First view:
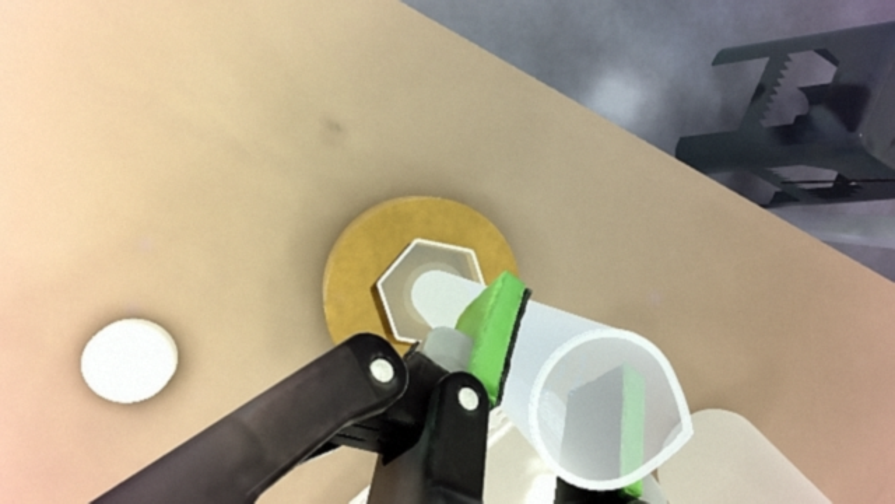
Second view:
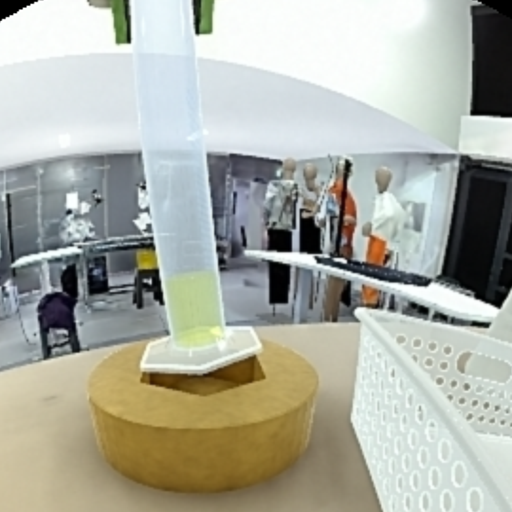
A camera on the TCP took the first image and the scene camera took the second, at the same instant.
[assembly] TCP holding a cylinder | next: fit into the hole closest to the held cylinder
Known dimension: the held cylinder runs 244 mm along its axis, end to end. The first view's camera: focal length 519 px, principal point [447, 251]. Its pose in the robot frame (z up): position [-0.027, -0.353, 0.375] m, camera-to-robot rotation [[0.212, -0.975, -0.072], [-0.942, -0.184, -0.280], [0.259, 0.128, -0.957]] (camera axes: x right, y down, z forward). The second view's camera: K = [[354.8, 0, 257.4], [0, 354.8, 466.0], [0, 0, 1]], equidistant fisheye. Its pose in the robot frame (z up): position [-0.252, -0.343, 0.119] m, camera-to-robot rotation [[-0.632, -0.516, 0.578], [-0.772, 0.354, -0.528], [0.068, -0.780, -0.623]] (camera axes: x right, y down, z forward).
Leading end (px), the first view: [434, 293]
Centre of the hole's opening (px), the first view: [427, 298]
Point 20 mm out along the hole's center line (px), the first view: [434, 304]
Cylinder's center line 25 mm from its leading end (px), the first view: [440, 297]
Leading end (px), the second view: [200, 349]
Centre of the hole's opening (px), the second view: [202, 365]
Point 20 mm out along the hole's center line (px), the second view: [202, 333]
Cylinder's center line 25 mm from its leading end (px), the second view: [194, 309]
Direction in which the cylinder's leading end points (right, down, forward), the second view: [0.08, 0.78, 0.62]
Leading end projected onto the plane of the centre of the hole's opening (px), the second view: [200, 362]
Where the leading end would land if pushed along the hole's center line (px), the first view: [431, 291]
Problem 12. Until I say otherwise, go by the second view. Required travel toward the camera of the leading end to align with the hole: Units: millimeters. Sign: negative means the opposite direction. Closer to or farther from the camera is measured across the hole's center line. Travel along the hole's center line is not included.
5.4
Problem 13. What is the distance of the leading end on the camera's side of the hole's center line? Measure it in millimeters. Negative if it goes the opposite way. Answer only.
-5.4
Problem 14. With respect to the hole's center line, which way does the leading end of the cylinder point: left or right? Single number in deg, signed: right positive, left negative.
8.3
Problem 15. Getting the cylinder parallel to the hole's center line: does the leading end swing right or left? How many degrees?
8.3° left
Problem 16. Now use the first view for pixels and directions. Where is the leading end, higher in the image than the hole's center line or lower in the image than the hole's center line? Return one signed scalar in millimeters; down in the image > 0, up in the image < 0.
-4.5
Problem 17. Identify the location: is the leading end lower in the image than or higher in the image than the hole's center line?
Higher
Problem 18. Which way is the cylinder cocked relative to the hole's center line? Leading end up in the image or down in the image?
Down
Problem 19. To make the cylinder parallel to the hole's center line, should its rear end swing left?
No
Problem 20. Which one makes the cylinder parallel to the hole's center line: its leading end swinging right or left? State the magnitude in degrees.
5.3° left
